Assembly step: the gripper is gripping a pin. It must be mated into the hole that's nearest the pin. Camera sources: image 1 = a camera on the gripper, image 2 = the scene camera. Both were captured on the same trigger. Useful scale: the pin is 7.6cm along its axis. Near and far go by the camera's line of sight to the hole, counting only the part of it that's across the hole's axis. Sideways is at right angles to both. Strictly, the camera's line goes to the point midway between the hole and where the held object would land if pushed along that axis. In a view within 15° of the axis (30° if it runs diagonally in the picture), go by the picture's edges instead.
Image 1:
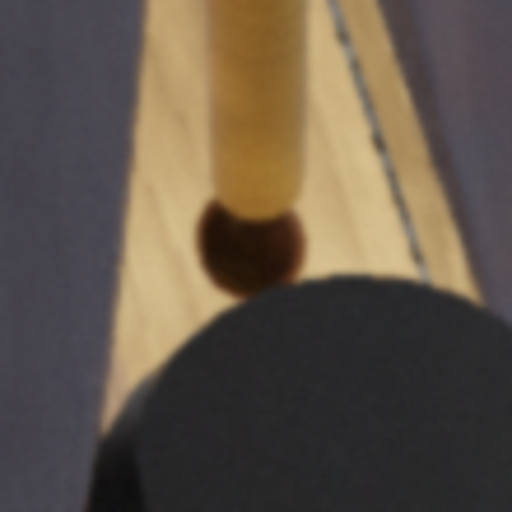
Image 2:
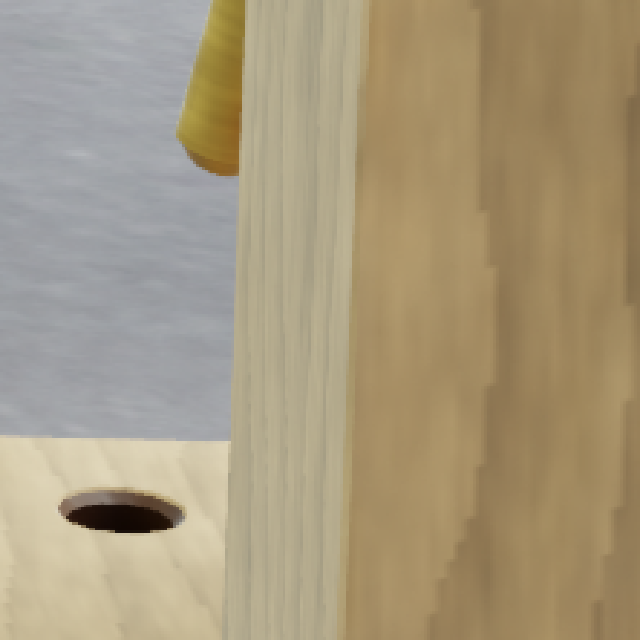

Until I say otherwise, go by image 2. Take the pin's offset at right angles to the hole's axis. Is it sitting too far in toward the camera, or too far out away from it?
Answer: Too far out away from it
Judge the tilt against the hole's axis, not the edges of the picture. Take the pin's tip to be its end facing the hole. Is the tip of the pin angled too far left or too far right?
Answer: Too far left
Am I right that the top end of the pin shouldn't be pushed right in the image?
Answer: Yes
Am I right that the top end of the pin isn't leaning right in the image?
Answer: No
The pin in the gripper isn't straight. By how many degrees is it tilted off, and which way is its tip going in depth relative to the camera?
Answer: 5.0°, tip away from the camera
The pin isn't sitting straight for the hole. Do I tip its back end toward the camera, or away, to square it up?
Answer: Away
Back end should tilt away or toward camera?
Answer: away
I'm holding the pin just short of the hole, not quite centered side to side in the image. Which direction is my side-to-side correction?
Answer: Leftward.
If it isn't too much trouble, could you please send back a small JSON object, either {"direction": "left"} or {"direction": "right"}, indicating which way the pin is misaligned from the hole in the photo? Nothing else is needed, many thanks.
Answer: {"direction": "right"}
